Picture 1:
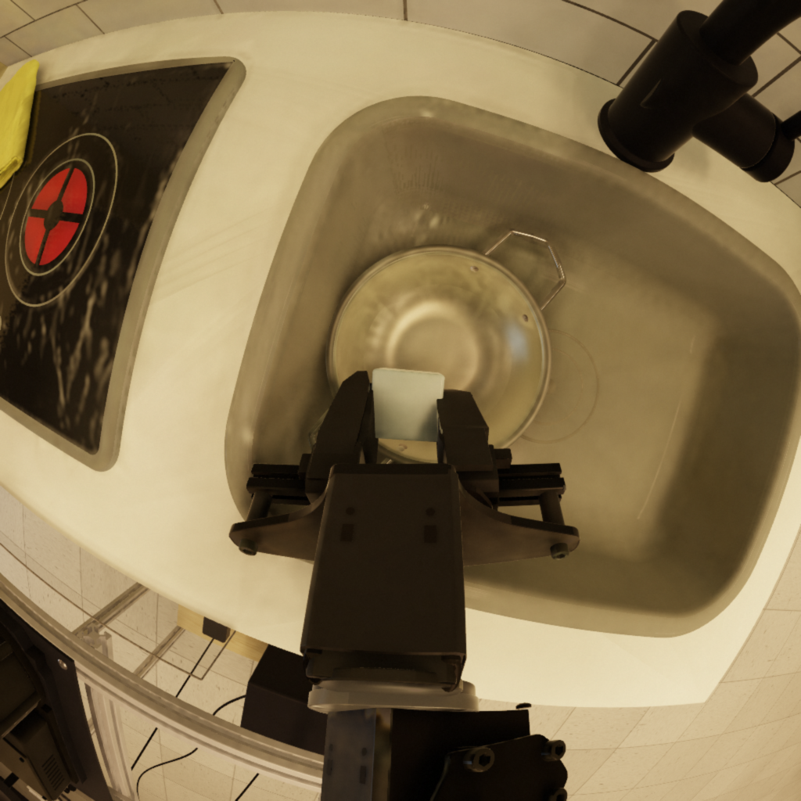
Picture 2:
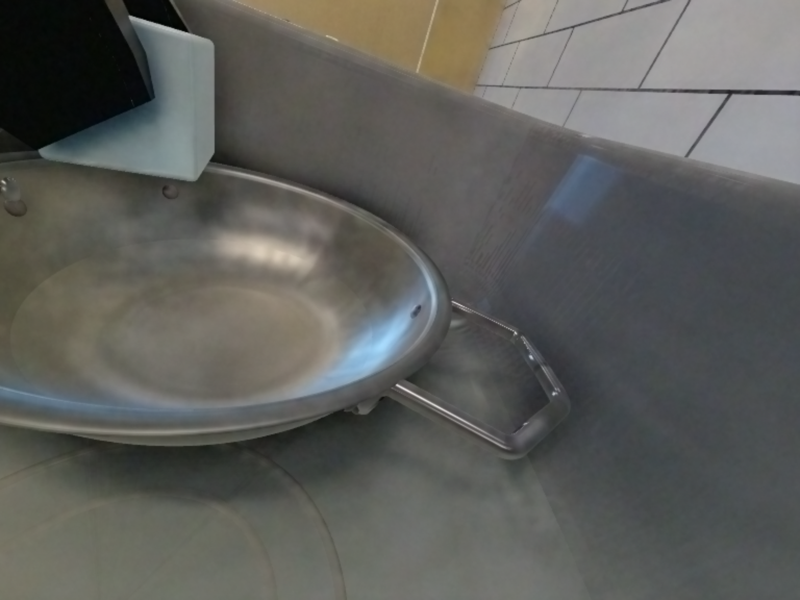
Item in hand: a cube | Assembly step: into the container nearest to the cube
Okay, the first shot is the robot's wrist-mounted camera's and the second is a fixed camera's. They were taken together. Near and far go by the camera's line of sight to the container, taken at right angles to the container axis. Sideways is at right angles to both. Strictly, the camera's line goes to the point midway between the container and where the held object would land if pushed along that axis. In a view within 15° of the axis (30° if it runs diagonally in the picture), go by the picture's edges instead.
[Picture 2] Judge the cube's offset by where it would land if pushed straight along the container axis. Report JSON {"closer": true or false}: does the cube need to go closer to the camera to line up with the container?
{"closer": true}
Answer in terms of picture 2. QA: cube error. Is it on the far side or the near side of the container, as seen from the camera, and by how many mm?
Far side, 14.2 mm
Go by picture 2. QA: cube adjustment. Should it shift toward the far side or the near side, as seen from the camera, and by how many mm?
Near side, 14.2 mm
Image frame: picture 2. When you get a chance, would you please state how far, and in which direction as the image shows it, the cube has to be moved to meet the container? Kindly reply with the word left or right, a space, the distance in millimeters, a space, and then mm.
right 16.7 mm
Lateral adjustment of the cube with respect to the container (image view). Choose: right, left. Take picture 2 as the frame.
Right
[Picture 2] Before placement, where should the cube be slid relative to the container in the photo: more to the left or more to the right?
It should be slid more to the right.
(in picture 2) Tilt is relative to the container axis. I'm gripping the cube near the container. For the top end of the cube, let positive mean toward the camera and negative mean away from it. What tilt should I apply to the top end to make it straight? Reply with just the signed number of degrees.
1.7
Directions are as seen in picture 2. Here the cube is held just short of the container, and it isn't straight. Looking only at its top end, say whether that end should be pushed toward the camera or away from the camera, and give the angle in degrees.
Toward the camera, 1.7°
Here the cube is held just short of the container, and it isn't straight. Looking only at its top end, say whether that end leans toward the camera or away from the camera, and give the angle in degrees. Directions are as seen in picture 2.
Away from the camera, 1.7°
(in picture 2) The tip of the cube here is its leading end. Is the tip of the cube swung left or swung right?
It's swung right.
